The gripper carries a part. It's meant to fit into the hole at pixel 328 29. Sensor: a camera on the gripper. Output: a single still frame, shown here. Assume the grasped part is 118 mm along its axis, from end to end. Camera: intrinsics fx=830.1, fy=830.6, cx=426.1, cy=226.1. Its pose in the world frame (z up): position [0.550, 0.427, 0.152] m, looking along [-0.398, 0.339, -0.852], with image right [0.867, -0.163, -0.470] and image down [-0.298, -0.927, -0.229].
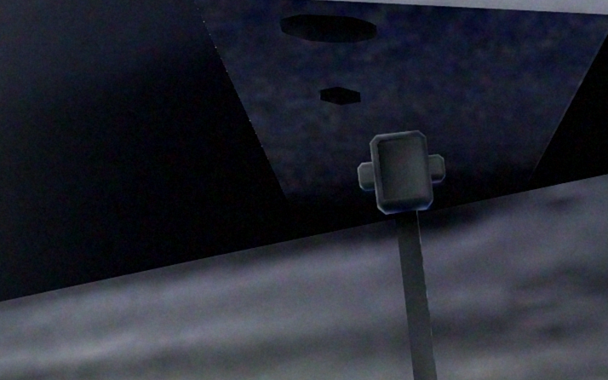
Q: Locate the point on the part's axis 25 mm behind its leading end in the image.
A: (411, 332)
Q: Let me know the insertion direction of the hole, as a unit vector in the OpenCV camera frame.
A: [0.04, -0.97, 0.24]
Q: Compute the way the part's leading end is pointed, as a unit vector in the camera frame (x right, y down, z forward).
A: [-0.07, -0.99, 0.11]
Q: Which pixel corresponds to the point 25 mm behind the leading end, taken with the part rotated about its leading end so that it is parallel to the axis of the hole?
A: (388, 331)
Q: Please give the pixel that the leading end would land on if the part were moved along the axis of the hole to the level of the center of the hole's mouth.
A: (402, 32)
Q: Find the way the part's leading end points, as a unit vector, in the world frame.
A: [0.19, 0.97, 0.17]
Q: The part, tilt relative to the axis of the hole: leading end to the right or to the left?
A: Left
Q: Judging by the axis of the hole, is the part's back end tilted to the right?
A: Yes
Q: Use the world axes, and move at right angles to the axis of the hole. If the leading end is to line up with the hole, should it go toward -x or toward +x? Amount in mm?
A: -x, 8 mm
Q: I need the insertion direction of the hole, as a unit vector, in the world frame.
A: [0.22, 0.97, 0.00]
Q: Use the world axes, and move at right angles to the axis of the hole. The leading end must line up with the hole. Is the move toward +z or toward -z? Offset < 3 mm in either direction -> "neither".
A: +z
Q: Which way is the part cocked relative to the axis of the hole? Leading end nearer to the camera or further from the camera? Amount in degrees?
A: Nearer, 7.2 degrees
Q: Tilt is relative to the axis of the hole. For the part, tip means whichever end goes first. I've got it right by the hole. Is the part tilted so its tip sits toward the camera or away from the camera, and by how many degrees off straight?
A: Tip toward the camera, 7.2°
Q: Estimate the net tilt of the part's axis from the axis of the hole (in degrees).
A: 9.9 degrees
